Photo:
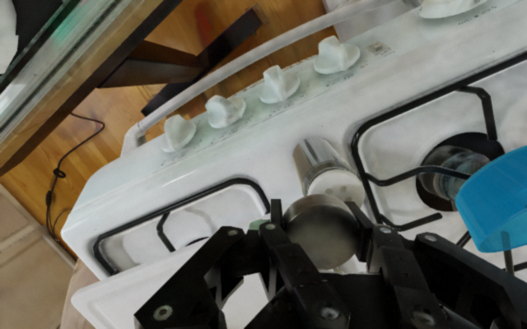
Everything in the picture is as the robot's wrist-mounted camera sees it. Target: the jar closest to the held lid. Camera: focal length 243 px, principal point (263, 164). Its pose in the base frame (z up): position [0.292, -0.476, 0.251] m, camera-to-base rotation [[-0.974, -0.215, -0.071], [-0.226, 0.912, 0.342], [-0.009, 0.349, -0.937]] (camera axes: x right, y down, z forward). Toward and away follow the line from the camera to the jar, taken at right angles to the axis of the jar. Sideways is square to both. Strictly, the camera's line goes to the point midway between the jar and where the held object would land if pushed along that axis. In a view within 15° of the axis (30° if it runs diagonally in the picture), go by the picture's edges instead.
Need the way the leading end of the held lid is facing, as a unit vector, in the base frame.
[-0.01, 0.02, -1.00]
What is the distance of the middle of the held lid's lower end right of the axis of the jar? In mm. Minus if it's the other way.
-18.9
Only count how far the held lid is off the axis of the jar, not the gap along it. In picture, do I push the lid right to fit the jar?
Yes
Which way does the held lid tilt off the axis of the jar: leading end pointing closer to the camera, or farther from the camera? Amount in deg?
Farther, 1°
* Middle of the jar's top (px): (336, 198)
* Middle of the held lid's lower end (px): (316, 225)
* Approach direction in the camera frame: [0.01, -0.35, 0.94]
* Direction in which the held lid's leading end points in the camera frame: [0.01, -0.33, 0.95]
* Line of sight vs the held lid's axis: 35°
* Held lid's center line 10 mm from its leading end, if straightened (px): (320, 236)
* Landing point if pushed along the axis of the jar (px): (309, 205)
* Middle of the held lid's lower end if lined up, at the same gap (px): (348, 218)
